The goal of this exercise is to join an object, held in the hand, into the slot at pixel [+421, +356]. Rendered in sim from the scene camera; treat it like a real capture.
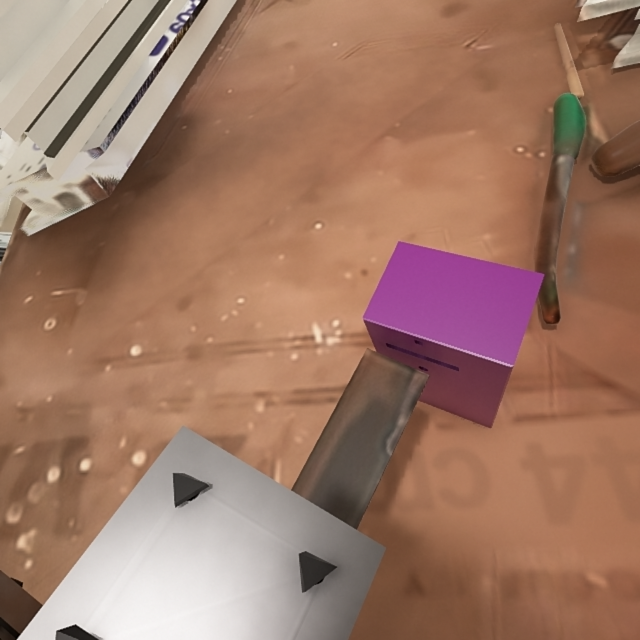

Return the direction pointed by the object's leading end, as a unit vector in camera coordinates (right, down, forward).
[0.48, -0.82, 0.30]

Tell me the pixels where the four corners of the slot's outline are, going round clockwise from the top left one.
x=385, y=342, x=459, y=367, x=458, y=371, x=386, y=346

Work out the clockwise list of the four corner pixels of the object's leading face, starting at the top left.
x=367, y=347, x=429, y=374, x=428, y=376, x=368, y=349

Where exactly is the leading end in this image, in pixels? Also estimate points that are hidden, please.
x=397, y=361

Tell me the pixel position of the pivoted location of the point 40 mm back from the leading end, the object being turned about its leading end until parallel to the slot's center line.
x=348, y=475

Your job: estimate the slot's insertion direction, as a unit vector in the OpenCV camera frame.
[0.43, -0.85, 0.30]

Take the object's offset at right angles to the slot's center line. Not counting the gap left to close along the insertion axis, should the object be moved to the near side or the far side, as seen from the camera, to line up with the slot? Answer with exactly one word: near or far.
near

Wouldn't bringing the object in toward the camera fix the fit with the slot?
Yes

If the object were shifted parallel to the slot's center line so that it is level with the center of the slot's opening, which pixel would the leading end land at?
x=401, y=351

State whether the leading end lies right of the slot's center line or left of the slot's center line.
left

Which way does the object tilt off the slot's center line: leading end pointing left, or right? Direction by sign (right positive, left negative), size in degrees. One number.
3

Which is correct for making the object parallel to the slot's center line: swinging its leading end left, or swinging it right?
left

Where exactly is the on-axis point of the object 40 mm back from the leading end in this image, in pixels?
x=342, y=471

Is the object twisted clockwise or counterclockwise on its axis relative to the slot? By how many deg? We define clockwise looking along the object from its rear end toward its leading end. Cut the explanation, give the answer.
clockwise, 4°

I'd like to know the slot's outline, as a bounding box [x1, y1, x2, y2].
[385, 342, 459, 371]

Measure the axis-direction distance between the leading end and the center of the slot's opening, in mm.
3.9 mm
